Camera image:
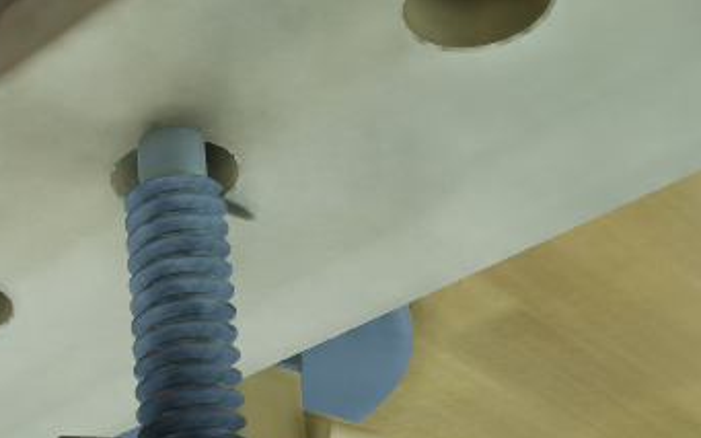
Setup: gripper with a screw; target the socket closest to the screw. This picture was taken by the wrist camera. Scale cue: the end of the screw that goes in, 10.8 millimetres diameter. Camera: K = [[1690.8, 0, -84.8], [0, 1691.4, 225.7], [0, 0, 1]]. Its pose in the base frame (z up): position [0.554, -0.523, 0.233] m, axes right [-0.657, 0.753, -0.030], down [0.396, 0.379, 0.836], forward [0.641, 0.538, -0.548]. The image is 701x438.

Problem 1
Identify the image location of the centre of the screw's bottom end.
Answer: (170, 139)
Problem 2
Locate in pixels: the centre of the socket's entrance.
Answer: (176, 177)
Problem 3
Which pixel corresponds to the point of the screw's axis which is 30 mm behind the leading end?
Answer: (189, 394)
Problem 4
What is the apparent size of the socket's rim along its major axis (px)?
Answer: 126 px
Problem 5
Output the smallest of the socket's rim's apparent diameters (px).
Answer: 71 px
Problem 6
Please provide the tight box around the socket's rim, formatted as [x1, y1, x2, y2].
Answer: [113, 140, 239, 211]
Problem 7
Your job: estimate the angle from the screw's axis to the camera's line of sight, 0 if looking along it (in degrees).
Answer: 61 degrees
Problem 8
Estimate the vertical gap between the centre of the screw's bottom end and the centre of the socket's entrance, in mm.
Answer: 1.2 mm
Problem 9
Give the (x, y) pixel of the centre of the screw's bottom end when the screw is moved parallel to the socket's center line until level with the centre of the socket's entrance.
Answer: (169, 130)
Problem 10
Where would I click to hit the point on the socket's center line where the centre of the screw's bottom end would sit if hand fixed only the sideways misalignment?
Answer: (176, 185)
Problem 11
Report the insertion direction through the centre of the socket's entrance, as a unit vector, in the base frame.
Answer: [0.00, 0.00, -1.00]
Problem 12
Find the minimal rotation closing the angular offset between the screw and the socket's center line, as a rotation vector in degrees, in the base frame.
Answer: [6, -4, 0]
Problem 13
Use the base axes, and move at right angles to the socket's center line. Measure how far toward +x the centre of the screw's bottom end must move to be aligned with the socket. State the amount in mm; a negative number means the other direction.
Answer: 5.5
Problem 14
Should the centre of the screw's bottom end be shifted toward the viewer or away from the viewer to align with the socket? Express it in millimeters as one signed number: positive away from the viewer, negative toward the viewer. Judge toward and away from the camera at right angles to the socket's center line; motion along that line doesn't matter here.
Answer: 9.2
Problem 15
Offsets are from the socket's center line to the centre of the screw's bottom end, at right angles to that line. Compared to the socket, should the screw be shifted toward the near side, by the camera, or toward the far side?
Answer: Toward the far side, 9.2 mm.
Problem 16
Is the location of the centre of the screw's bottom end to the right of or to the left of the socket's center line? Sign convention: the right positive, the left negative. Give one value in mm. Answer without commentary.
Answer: -0.4
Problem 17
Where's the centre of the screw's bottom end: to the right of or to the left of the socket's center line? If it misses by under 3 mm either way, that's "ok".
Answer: ok
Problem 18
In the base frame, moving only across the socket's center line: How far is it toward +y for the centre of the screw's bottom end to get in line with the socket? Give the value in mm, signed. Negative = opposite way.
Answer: 7.3
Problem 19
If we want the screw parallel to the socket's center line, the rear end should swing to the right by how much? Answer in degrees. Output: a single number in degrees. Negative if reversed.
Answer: 0
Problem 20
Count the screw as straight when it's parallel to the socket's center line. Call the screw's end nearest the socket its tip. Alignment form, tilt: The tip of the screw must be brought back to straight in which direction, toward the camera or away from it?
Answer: The tip must be brought back 7° away from the camera.
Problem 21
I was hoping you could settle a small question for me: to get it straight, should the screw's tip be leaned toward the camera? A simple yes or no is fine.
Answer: No
